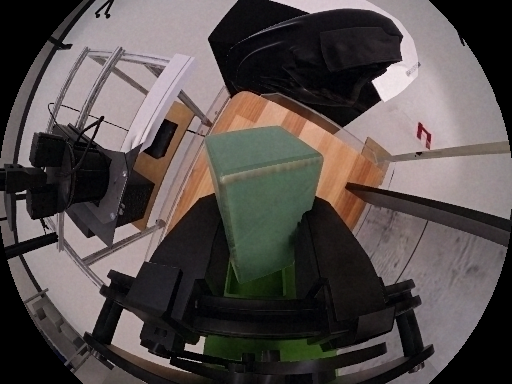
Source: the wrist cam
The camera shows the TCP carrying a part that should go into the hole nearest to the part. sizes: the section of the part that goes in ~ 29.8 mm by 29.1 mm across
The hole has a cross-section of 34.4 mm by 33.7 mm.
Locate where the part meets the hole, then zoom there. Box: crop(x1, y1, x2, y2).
crop(130, 100, 390, 360)
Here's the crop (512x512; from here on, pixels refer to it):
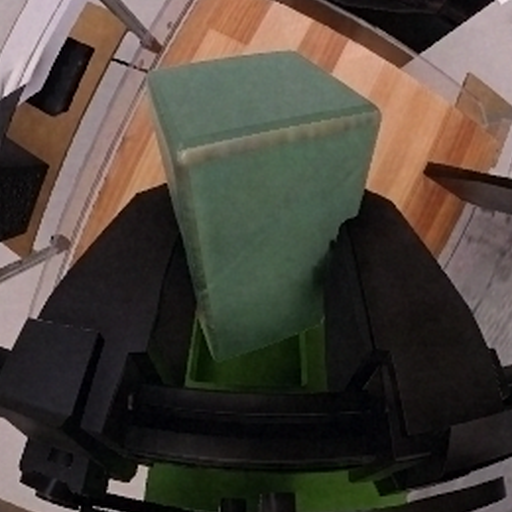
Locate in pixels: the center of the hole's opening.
[250, 335]
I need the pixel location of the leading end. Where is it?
[250, 301]
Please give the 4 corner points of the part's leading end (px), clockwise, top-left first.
[184, 277], [279, 249], [324, 325], [215, 365]
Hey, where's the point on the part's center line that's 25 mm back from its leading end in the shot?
[250, 241]
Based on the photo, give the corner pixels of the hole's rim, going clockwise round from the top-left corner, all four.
[202, 290], [302, 294], [307, 385], [188, 380]
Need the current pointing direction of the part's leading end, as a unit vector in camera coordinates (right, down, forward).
[0.01, 0.78, 0.63]
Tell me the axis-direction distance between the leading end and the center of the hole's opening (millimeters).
19 mm
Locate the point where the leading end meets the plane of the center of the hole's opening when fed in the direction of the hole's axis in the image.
[249, 335]
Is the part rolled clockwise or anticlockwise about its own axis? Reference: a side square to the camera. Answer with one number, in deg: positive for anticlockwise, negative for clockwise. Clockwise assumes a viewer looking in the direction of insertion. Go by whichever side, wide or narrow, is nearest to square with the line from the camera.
21
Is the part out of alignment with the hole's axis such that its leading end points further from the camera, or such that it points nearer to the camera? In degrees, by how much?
further, 3 degrees
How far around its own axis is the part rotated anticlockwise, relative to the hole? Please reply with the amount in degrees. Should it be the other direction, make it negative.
23
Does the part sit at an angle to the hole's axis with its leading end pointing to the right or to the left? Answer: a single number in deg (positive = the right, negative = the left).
1
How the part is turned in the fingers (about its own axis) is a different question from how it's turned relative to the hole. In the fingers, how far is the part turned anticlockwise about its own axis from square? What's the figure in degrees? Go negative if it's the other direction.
24
